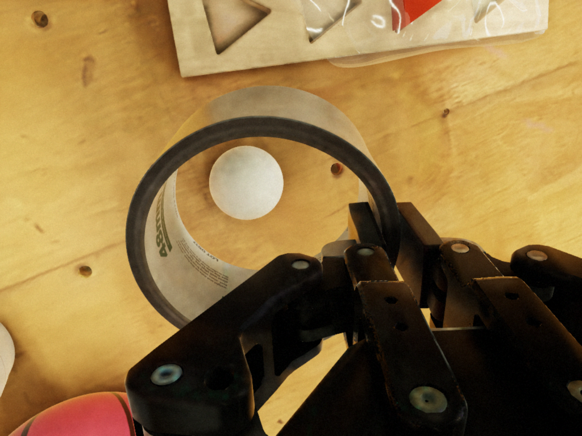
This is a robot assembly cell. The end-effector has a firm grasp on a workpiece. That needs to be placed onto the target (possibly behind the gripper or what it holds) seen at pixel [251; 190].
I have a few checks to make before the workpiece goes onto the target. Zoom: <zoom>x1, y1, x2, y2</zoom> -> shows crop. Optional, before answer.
<zoom>80, 0, 420, 340</zoom>
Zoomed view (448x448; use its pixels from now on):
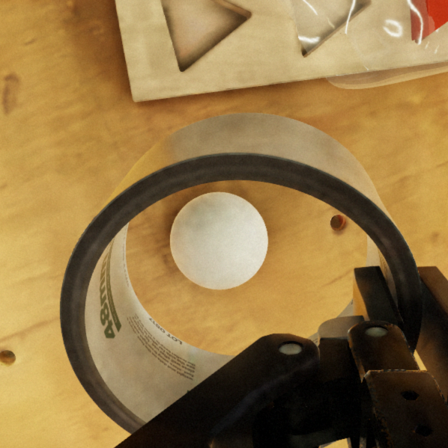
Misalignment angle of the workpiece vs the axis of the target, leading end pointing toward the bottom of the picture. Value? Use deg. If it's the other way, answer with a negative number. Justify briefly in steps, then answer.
Leading end at [244, 252]
30 mm back along its center line: [240, 294]
If it were straight, that would be at [263, 275]
The difference has a component of 18.9 px toward the bottom of the picture
At about 3.46 px/mm, that's 18.9 / 3.46 = 5.5 mm
Its tail end leans asin(5.5 / 30) = 11° that way, so its leading end points toward the top of the picture
=> -11
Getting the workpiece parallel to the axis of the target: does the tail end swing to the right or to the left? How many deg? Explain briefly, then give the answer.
Leading end at [244, 252]
30 mm back along its center line: [240, 294]
If it were straight, that would be at [263, 275]
The difference has a component of 22.5 px to the left
At about 3.54 px/mm, that's 22.5 / 3.54 = 6.4 mm
Its tail end leans asin(6.4 / 30) = 12° that way, so its leading end points to the right
=> Right, 12°
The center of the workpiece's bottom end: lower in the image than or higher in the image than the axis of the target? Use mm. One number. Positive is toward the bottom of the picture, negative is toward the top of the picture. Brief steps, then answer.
Leading end at [244, 252], target at [226, 250]
Gap along the axis ≈ 35.3 mm
Pushed straight on, it lands at [228, 233]
Its miss has a component of 17.4 px toward the top of the picture
Scale that way ≈ 2.59 px/mm
Offset = 17.4 / 2.59 = 6.7 mm
=> -6.7
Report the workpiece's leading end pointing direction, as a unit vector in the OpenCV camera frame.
[-0.01, -0.44, 0.90]
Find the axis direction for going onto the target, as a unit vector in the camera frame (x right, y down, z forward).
[-0.23, -0.26, 0.94]
